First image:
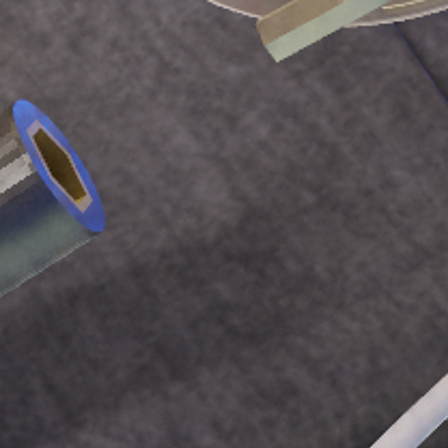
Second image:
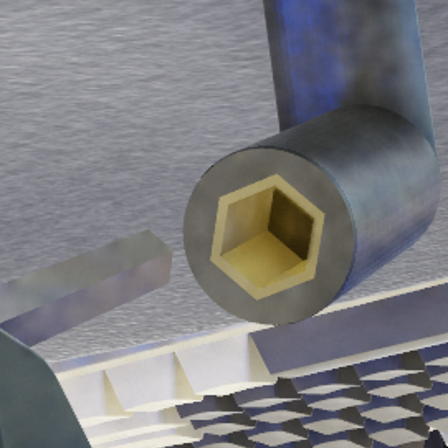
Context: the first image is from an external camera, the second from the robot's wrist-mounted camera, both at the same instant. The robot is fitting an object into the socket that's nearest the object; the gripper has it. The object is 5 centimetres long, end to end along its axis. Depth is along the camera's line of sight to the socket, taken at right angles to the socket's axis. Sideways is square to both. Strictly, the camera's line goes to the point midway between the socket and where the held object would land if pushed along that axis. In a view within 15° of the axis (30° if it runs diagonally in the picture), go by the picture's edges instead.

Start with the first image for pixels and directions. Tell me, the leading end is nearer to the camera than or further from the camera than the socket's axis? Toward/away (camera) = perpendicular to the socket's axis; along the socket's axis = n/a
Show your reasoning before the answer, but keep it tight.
The first image: leading end at (267, 41), socket at (59, 165)
The second image: leading end at (144, 261), socket at (266, 237)
Let g be the gap along the axis, d the offset away from the first image's camera, and s the offset downward in the first image
s ≈ 0.7 mm
In the first image it looks 26.2 mm out along the axis: 0.96 g + 0.27 d = 26.2
In the second image it looks -3.2 mm across the axis (down is positive): -0.96 d - 0.28 s = -3.2
Solving: g = 26.4 mm, d = 3.1 mm
Answer: Further

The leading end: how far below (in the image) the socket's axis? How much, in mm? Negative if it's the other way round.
0.7

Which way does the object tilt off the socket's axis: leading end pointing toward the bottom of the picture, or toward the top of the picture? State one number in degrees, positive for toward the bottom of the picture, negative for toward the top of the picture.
-4
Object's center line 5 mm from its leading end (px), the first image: (306, 19)
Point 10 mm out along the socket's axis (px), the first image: (134, 118)
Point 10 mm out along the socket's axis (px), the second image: (231, 257)
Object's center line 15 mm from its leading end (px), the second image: (79, 288)
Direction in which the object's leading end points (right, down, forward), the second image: [0.36, -0.17, 0.92]
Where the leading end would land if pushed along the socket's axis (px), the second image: (248, 208)
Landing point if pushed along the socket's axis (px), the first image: (69, 167)
